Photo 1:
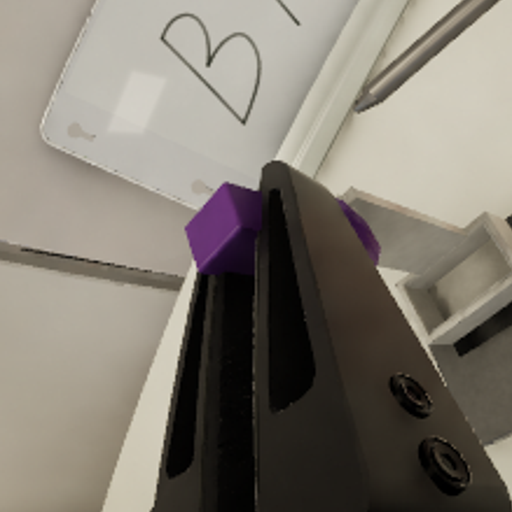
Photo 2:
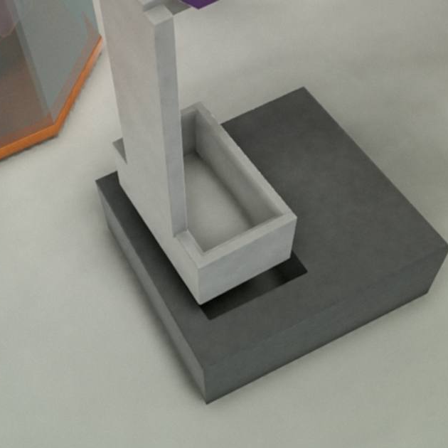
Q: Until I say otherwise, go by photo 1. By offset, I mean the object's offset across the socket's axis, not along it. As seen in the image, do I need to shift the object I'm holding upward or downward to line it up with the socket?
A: downward

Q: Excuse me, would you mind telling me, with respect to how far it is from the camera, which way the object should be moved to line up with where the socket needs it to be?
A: Nearer the camera

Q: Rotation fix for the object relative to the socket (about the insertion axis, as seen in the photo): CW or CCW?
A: CW

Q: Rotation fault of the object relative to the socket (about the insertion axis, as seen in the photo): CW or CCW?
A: CCW
